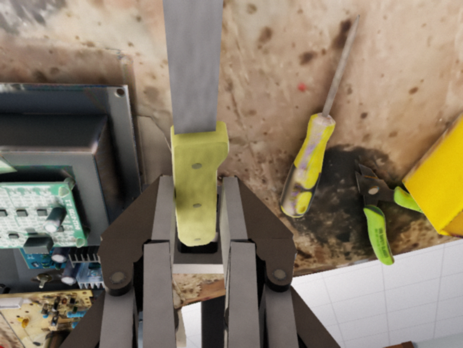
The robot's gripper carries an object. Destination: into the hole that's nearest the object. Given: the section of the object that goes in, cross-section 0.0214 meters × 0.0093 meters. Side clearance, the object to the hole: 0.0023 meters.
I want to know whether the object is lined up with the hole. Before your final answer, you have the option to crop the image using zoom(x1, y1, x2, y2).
zoom(160, 180, 260, 280)
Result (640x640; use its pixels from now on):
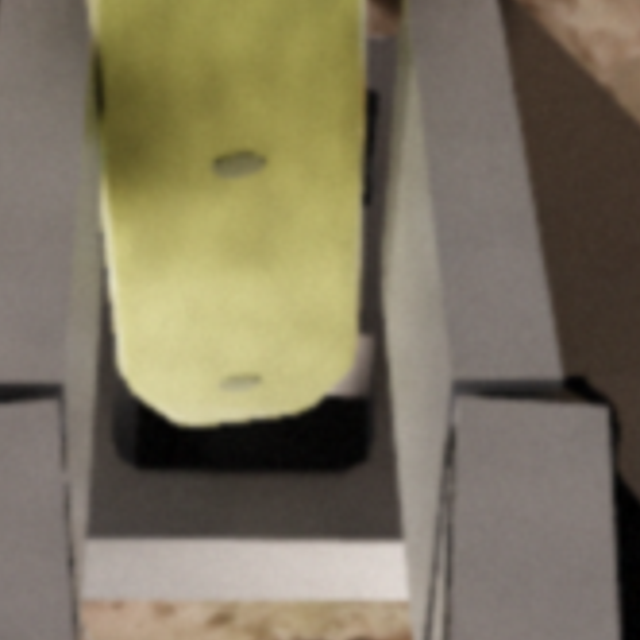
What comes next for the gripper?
Swing the object's tail end 7.3° toward the bottom of the picture, pivoting on its leading end. Roll it 8.3° clockwise, as seen from its tail end. Then push it straight in.
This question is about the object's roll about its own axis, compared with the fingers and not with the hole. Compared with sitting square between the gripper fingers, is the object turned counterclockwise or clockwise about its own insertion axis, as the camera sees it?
Counterclockwise
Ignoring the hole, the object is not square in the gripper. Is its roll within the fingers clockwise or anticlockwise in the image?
Anticlockwise
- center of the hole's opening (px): [245, 402]
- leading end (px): [240, 381]
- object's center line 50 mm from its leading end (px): [236, 158]
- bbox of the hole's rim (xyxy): [112, 334, 375, 472]
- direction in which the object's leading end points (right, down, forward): [-0.08, 0.50, 0.86]
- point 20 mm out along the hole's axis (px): [240, 358]
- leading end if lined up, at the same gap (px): [242, 380]
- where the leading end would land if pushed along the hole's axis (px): [242, 404]
